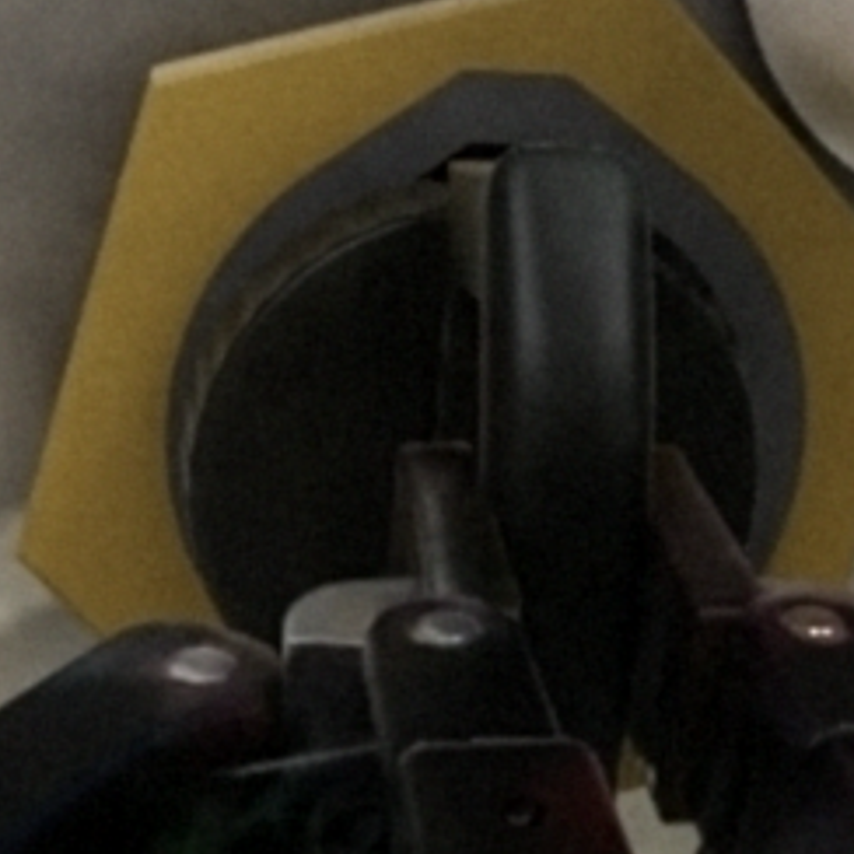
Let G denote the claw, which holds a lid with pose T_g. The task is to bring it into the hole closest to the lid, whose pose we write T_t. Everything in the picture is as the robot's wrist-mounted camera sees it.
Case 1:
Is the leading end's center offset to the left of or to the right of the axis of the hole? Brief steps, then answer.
Leading end at [453, 447], hole at [496, 440]
Gap along the axis ≈ 6.3 mm
Pushed straight in, it lands at [445, 434]
Its miss has a component of 50.9 px to the left
Scale that way ≈ 7.49 px/mm
Offset = 50.9 / 7.49 = 6.8 mm
=> Left

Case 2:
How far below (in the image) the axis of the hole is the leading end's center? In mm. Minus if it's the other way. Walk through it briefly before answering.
Leading end at [453, 447], hole at [496, 440]
Gap along the axis ≈ 6.3 mm
Pushed straight in, it lands at [445, 434]
Its miss has a component of 7.3 px toward the top of the picture
Scale that way ≈ 7.37 px/mm
Offset = 7.3 / 7.37 = 1.0 mm
=> -1.0

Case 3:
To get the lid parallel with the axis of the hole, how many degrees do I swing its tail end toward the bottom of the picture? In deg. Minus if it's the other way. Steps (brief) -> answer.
Leading end at [453, 447]
50 mm back along its center line: [530, 578]
If it were straight, that would be at [535, 573]
The difference has a component of 4.6 px toward the bottom of the picture
At about 9.48 px/mm, that's 4.6 / 9.48 = 0.5 mm
Its tail end leans asin(0.5 / 50) = 1° that way, so its leading end points toward the top of the picture
=> -1

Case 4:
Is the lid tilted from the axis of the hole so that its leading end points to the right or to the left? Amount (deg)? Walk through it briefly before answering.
Leading end at [453, 447]
50 mm back along its center line: [530, 578]
If it were straight, that would be at [535, 573]
The difference has a component of 5.3 px to the left
At about 9.84 px/mm, that's 5.3 / 9.84 = 0.5 mm
Its tail end leans asin(0.5 / 50) = 1° that way, so its leading end points to the right
=> 1° right

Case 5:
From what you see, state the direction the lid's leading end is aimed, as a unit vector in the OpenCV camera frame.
[-0.05, -0.13, 0.99]

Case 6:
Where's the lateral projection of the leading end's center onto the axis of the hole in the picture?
[505, 453]
